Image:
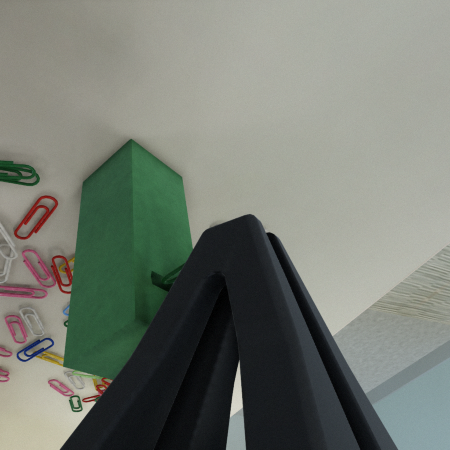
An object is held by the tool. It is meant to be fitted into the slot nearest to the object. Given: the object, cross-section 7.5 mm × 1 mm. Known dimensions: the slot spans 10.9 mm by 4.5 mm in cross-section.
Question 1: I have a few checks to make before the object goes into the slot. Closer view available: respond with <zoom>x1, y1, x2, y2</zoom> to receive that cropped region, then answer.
<zoom>110, 260, 210, 360</zoom>
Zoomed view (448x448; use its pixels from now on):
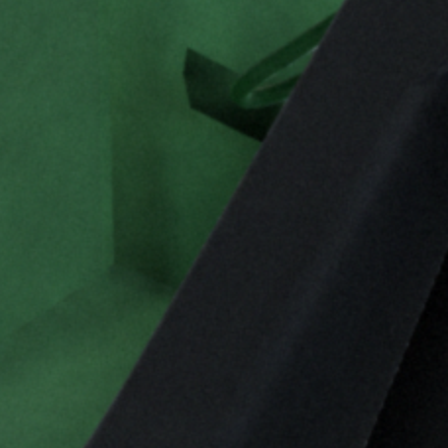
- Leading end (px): x=244, y=103
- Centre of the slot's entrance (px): x=250, y=107
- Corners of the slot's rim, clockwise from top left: x=181, y=44, x=310, y=110, x=316, y=169, x=184, y=105
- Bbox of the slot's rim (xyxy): [181, 44, 316, 169]
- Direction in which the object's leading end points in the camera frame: [-0.78, 0.52, 0.34]
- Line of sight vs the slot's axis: 56.6°
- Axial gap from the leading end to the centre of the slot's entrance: 2.5 mm
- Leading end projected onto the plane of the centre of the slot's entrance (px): x=214, y=123

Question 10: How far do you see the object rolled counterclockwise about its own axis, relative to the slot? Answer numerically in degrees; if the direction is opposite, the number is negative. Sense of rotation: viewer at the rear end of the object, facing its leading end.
+26.8

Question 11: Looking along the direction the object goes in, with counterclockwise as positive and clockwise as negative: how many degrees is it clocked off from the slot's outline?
26.8°

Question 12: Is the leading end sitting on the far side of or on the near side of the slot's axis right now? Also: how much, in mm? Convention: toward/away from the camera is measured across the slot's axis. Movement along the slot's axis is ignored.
4.0 mm to the near side

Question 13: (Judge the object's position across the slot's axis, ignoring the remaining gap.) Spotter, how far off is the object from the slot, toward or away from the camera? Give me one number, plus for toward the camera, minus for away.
+4.0 mm
